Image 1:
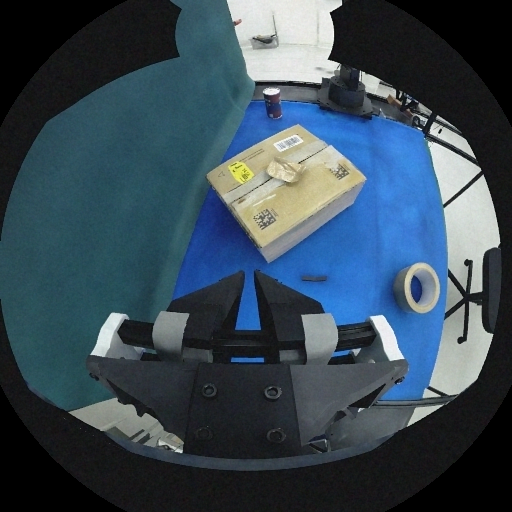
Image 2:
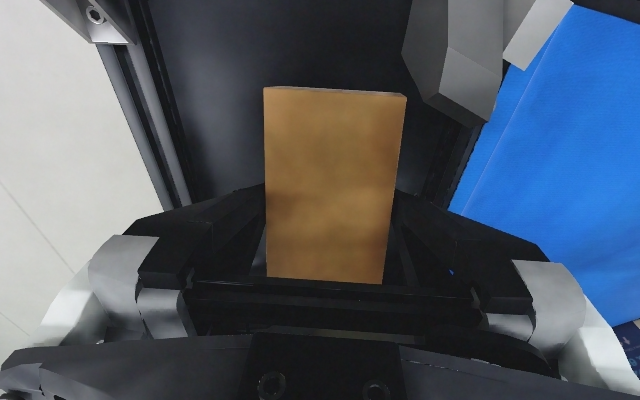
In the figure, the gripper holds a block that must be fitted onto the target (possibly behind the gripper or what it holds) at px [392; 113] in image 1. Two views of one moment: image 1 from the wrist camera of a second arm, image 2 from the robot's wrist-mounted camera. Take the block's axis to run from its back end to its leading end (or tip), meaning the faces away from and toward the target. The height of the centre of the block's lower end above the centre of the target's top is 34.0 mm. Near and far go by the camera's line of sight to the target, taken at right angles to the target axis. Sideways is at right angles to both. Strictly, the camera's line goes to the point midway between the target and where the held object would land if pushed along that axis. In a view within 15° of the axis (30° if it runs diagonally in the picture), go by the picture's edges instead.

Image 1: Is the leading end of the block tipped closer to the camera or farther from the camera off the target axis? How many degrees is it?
16° closer
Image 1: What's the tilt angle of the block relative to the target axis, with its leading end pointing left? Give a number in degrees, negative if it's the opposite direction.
+16
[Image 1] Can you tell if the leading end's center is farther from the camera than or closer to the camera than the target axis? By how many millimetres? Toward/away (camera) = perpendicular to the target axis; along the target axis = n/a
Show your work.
Image 1: leading end at [398, 109], target at [392, 113]
Image 2: leading end at [333, 185], target at [316, 171]
Let g be the gap along the axis, d the offset away from image 1's camera, and s the offset to the right in image 1
s ≈ 16.0 mm
In image 1 it looks 29.8 mm out along the axis: 0.89 g + 0.46 d = 29.8
In image 2 it looks 8.6 mm across the axis (right is positive): -0.87 d + 0.49 s = 8.6
Solving: g = 33.9 mm, d = -0.9 mm
So: 0.9 mm closer
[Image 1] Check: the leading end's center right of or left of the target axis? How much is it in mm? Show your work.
Leading end at [398, 109], target at [392, 113]
Gap along the axis ≈ 34.0 mm
Pushed straight on, it lands at [395, 115]
Its miss has a component of 4.0 px right
Scale that way ≈ 0.25 px/mm
Offset = 4.0 / 0.25 = 16.0 mm
So: 16.0 mm right
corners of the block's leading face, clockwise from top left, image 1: [386, 98], [405, 113], [409, 120], [390, 104]
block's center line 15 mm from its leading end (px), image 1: [400, 106]
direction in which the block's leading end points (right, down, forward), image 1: [-0.22, 0.29, 0.93]
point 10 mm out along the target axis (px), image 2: [317, 180]
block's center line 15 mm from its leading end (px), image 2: [333, 194]
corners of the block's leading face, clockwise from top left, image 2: [280, 85], [400, 92], [376, 267], [279, 260]
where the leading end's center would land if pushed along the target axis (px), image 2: [327, 153]
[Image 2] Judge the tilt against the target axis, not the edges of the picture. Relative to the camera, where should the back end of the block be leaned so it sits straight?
Away from the camera
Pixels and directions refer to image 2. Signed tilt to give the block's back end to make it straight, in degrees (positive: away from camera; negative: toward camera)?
+22°
